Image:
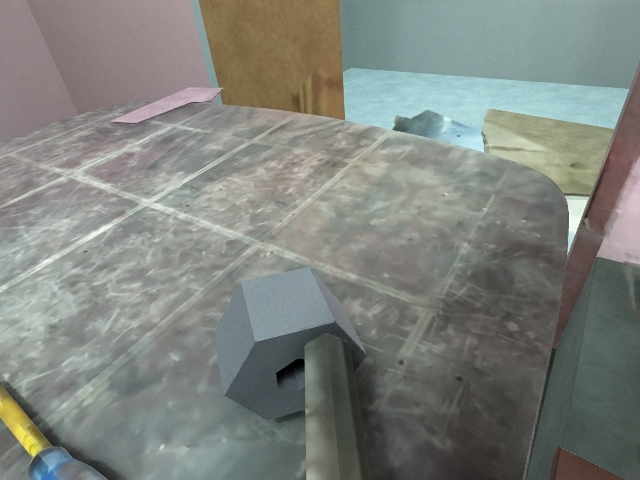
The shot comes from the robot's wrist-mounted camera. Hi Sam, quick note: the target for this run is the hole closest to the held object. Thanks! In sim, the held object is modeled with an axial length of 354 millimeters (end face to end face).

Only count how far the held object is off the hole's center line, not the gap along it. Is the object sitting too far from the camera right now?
No

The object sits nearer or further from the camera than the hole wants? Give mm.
Nearer, 13.5 mm.

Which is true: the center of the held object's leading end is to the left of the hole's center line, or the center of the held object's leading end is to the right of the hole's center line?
Right

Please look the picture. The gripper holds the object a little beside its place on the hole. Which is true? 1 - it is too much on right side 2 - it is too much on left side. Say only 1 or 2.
1

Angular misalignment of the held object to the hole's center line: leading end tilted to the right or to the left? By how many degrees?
Right, 13°

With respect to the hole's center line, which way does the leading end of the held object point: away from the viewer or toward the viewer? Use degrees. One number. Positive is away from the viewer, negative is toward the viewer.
11

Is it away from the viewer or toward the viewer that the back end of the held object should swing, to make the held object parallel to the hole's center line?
Away

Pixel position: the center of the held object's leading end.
(326, 350)

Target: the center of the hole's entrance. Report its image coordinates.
(298, 374)

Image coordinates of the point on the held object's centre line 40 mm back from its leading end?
(333, 432)

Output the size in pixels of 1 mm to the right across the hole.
2.2

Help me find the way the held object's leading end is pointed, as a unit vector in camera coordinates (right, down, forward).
[-0.05, -0.46, 0.88]

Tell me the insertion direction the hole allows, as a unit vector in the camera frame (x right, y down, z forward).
[-0.31, -0.55, 0.78]

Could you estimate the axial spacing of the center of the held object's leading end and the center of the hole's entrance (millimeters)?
3.2 mm

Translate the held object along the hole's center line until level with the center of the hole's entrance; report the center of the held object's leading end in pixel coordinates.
(324, 344)
